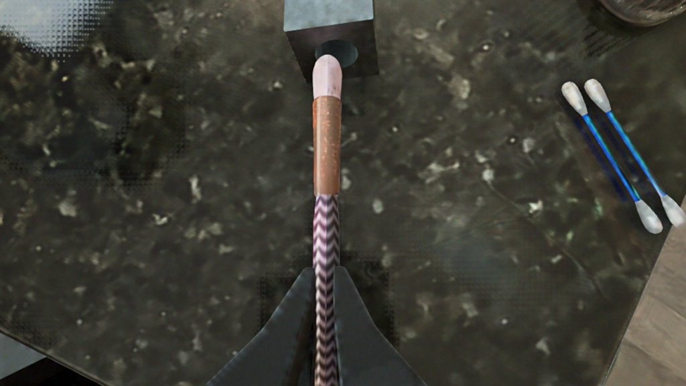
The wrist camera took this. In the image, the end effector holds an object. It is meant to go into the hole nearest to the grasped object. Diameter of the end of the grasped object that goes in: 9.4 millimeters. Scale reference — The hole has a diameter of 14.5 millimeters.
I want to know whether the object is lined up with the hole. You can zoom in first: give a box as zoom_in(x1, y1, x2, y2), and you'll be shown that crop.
zoom_in(230, 0, 400, 170)
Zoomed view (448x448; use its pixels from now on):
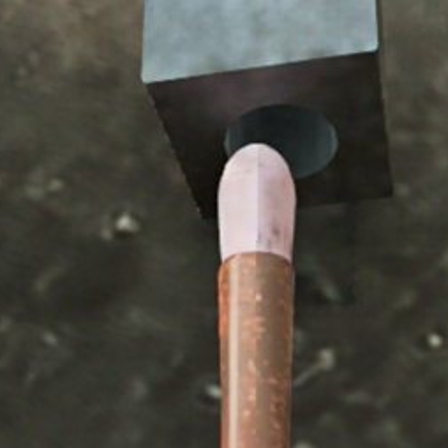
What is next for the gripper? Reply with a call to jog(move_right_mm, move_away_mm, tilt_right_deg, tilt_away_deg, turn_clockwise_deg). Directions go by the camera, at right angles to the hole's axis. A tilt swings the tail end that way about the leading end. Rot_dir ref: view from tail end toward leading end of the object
jog(3.0, 3.6, 1, -10, 0)
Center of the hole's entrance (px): [281, 144]
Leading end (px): [257, 148]
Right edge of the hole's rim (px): [337, 144]
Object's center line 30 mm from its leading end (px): [256, 379]
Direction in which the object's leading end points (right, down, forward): [0.00, -0.99, 0.16]
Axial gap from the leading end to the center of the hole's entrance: 0.004 m
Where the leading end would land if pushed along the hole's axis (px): [257, 125]
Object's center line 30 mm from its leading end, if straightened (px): [259, 362]
